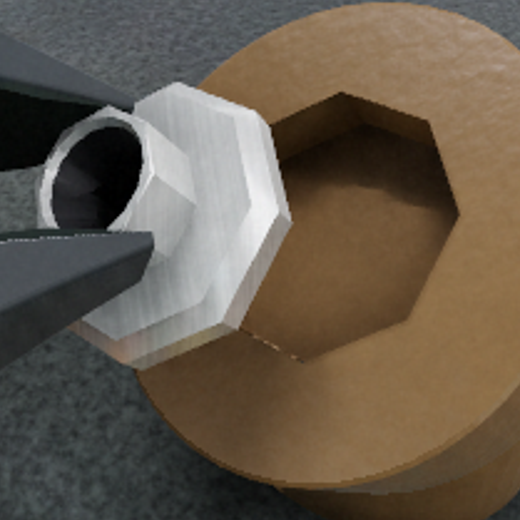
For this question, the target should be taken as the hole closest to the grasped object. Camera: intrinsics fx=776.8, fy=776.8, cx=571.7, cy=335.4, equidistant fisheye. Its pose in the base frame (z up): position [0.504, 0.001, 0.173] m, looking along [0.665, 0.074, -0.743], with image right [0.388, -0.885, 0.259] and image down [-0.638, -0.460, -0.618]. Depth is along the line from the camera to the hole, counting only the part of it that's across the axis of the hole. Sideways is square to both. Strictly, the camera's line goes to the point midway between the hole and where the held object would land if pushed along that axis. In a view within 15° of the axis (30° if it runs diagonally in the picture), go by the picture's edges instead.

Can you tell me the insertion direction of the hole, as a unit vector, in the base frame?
[0.55, -0.13, -0.82]
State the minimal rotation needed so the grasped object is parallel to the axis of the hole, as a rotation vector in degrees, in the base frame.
[-4, -1, -2]
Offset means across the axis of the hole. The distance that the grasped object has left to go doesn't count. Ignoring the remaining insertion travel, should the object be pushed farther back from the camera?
No.
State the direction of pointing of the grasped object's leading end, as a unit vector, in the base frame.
[0.54, -0.06, -0.84]
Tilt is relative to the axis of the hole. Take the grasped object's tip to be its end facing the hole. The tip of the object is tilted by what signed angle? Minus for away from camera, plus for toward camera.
-4°
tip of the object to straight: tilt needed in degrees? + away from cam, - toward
-4°
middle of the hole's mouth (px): (320,218)
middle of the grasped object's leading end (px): (164,226)
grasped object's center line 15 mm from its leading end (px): (118,196)
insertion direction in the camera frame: [0.11, 0.22, 0.97]
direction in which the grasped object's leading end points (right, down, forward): [0.04, 0.20, 0.98]
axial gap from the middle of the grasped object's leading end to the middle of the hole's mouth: 20.6 mm
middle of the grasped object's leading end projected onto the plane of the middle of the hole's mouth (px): (224,262)
